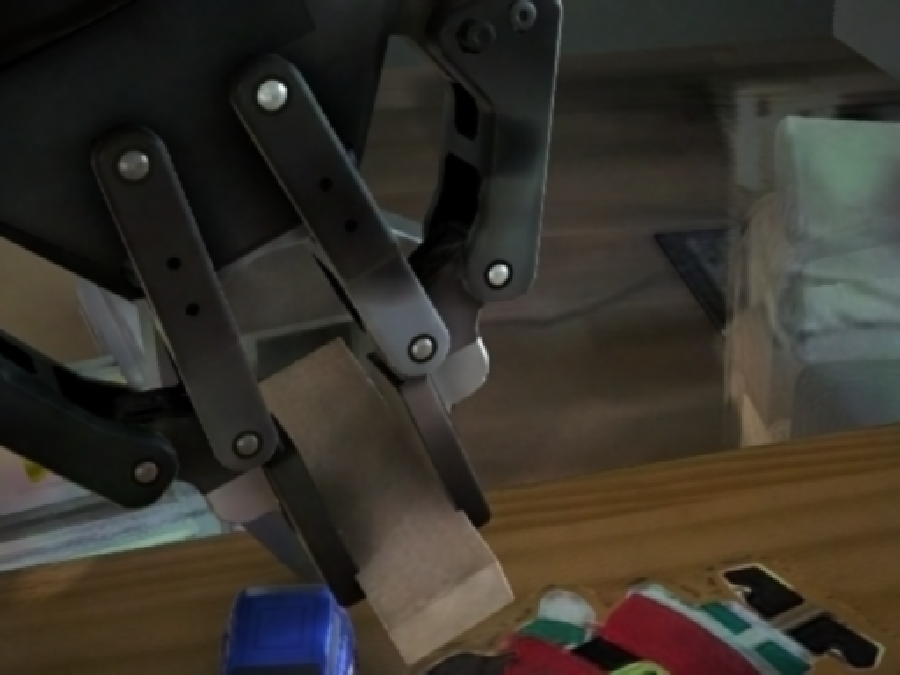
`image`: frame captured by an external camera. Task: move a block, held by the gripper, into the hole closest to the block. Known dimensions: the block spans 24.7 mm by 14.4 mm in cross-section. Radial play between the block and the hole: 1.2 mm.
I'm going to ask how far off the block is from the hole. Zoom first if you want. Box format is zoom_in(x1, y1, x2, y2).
zoom_in(70, 150, 580, 660)
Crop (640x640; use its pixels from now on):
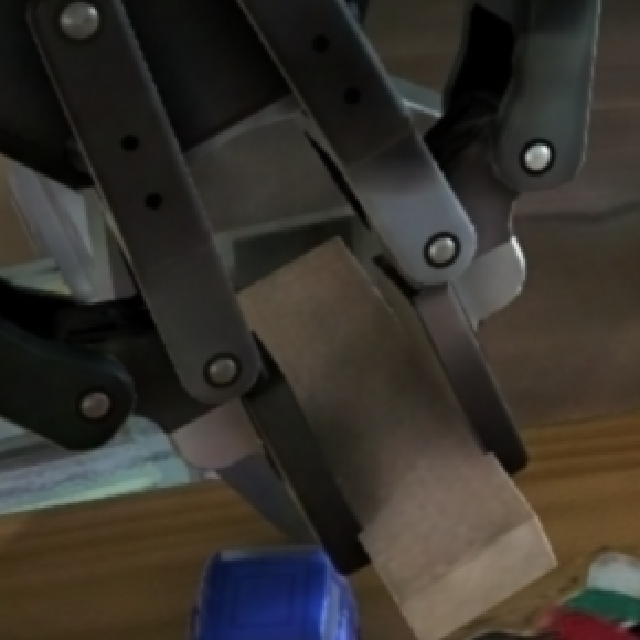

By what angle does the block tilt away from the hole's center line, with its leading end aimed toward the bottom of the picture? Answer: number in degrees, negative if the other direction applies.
-14

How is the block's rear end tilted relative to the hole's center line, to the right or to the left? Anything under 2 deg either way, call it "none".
right

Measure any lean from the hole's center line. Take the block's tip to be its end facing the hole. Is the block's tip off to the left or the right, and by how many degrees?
The left, 5°

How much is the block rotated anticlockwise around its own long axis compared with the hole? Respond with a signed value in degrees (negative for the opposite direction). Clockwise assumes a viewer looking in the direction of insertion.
21

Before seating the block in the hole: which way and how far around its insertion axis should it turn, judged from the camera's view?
clockwise 21°

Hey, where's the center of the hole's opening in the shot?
(306, 265)

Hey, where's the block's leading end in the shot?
(291, 292)

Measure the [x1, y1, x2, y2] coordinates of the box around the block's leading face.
[217, 233, 361, 351]

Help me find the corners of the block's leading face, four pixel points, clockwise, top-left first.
(217, 302), (337, 233), (361, 283), (246, 351)

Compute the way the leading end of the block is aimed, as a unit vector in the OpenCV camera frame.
[-0.46, -0.57, 0.68]

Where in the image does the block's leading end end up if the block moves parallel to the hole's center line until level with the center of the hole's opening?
(277, 273)

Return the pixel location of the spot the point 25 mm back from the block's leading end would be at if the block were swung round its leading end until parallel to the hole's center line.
(334, 353)
